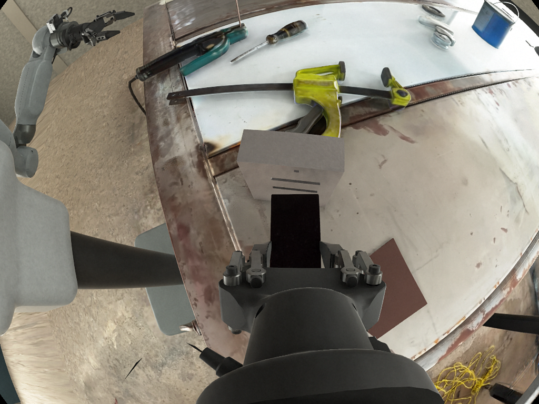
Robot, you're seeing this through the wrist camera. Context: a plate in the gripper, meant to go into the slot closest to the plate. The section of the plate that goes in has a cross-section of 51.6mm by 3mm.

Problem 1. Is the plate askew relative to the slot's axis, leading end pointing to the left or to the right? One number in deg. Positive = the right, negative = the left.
-6.8
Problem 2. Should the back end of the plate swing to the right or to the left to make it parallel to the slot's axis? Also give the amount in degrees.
Left, 6.8 degrees
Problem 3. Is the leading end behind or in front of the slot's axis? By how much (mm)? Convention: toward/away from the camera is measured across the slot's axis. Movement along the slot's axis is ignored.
Can't tell exactly from this view: somewhere between 10 mm in front and 3 mm behind. I'd look again from closer, or from another side.
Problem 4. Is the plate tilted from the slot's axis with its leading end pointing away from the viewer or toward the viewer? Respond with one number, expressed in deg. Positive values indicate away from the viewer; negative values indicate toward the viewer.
1.3
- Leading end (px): (295, 194)
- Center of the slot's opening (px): (295, 181)
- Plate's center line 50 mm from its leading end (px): (295, 240)
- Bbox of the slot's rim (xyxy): [270, 177, 320, 185]
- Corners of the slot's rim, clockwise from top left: (270, 177), (320, 182), (320, 185), (271, 180)
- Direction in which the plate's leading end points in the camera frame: [0.02, -0.95, 0.31]
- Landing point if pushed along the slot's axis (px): (296, 180)
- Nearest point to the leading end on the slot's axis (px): (294, 195)
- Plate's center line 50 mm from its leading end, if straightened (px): (289, 240)
